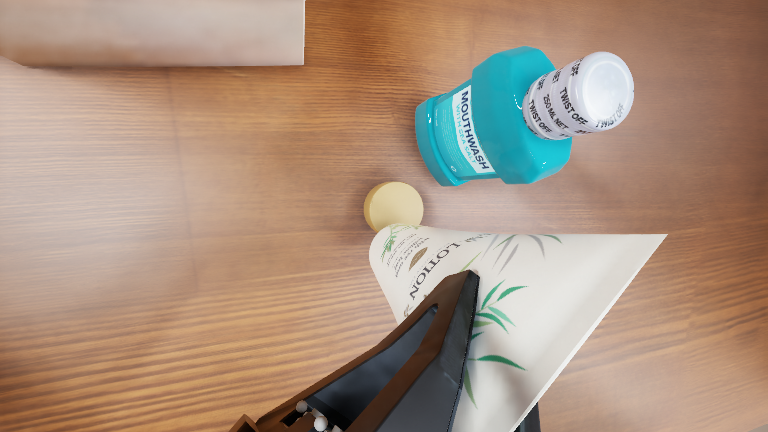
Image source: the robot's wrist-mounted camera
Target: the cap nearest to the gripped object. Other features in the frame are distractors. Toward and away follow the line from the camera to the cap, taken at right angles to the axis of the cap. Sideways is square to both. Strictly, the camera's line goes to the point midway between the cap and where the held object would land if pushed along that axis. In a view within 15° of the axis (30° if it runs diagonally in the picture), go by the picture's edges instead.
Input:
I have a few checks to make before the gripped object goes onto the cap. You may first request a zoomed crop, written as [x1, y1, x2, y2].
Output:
[290, 70, 580, 360]
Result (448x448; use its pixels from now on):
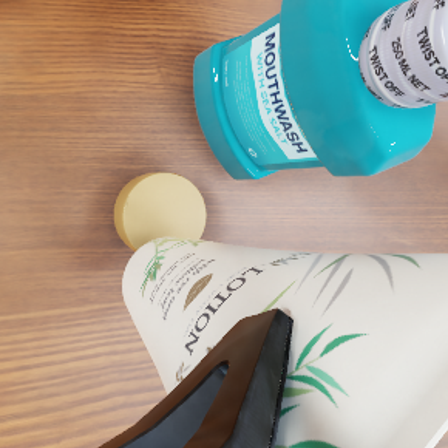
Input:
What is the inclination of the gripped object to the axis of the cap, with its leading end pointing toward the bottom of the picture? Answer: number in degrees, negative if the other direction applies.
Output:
0
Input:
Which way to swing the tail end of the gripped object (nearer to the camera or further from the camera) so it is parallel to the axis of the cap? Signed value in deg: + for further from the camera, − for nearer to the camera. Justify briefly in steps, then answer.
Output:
If it were straight, the gripped object would be seen about 21° from end-on
It's seen about 14° from end-on
Its tail end leans 21 - 14 = 7° nearer to the camera, so its leading end points further from the camera
=> 7
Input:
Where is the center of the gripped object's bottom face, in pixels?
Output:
(169, 284)
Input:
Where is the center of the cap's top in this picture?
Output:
(165, 216)
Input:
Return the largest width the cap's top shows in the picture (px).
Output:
89
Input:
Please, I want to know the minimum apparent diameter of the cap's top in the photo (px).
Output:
84
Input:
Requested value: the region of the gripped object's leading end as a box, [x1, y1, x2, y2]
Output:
[122, 236, 215, 331]
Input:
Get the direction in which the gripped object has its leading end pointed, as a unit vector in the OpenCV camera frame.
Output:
[-0.16, -0.02, 0.99]
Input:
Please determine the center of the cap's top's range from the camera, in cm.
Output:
27.5 cm
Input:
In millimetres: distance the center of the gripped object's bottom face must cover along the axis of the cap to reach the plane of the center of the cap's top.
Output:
Can't tell exactly from this far: about 0 to 22 mm. A closer look would settle it.
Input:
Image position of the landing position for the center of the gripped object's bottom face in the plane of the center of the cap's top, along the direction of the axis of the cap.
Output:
(160, 279)
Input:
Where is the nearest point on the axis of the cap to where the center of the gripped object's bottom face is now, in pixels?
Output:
(174, 218)
